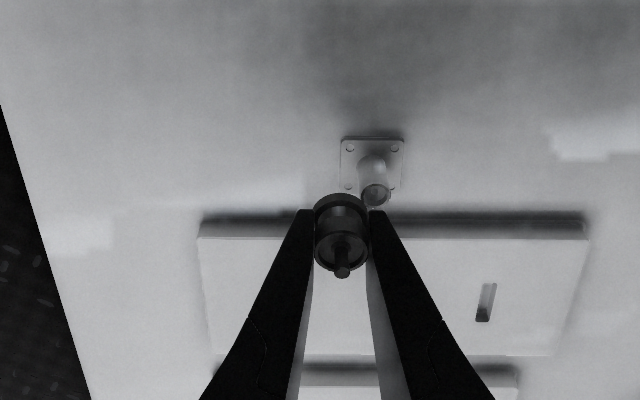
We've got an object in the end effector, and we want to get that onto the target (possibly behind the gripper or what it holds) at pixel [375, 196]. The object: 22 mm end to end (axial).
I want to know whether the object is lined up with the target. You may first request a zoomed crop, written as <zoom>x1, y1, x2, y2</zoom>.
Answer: <zoom>260, 150, 430, 320</zoom>
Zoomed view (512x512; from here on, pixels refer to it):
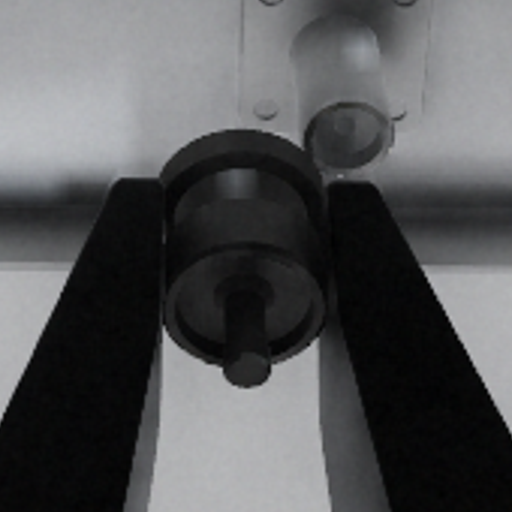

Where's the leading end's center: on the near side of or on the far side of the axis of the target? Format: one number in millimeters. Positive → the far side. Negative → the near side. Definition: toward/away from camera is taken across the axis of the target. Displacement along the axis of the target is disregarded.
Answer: 2.9

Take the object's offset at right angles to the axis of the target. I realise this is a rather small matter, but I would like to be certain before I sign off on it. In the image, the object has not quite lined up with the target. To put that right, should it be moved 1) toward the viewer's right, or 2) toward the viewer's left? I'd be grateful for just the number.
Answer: 1

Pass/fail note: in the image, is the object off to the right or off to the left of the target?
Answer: Off to the left

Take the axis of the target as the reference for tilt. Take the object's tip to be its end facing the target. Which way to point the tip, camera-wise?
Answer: Away from the camera.

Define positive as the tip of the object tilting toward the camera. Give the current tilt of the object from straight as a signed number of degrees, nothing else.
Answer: 4.0

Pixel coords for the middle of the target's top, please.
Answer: (348, 139)

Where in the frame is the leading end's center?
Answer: (239, 194)

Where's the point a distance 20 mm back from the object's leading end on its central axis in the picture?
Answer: (246, 353)

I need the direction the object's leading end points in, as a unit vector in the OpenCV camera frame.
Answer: [0.00, -0.60, 0.80]

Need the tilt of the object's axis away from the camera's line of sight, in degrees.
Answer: 38.0°

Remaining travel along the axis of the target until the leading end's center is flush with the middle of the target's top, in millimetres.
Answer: 2.6 mm

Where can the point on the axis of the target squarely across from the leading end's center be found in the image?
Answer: (350, 155)

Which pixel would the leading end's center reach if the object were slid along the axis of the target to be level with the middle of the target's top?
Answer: (238, 178)

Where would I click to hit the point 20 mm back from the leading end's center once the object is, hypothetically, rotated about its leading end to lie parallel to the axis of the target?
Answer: (246, 339)

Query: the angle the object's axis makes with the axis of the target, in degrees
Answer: 4.0°
